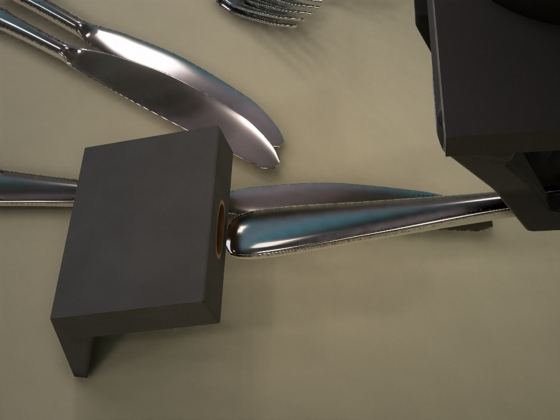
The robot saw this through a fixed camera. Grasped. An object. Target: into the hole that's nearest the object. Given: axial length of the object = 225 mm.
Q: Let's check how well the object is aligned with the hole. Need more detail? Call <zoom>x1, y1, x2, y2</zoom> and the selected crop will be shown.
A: <zoom>190, 100, 420, 330</zoom>
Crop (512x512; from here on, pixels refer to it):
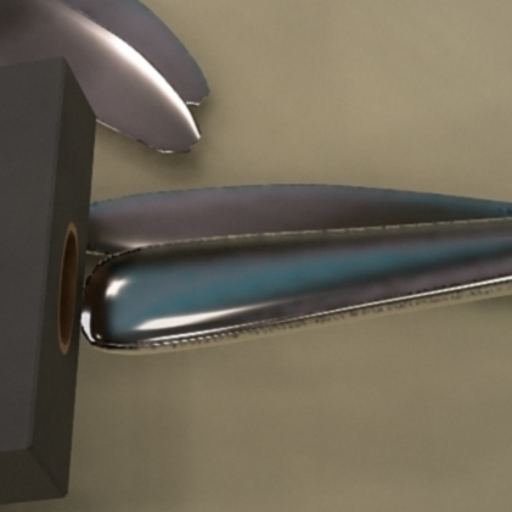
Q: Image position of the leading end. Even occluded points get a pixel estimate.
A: [84, 305]
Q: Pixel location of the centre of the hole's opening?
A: [68, 286]
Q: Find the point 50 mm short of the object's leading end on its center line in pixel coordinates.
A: [422, 265]
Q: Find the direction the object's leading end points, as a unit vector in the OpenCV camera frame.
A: [-0.96, 0.12, 0.25]
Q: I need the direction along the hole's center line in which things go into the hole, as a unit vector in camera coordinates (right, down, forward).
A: [-0.96, 0.13, 0.24]
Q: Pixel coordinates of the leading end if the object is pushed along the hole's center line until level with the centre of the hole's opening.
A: [78, 306]
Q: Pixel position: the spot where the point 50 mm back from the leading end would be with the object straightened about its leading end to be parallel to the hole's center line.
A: [421, 260]
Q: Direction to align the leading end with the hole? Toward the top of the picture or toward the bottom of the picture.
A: up
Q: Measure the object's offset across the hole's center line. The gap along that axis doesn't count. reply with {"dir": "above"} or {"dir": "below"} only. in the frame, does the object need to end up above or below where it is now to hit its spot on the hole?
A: {"dir": "above"}
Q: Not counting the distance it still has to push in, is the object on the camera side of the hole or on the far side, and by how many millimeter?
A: On the far side, 3 mm.
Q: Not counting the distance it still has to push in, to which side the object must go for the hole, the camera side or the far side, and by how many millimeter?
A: To the camera side, 3 mm.
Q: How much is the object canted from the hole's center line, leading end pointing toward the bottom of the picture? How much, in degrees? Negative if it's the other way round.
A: -1
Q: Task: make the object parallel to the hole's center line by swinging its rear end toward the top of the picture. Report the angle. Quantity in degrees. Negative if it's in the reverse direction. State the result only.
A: +1
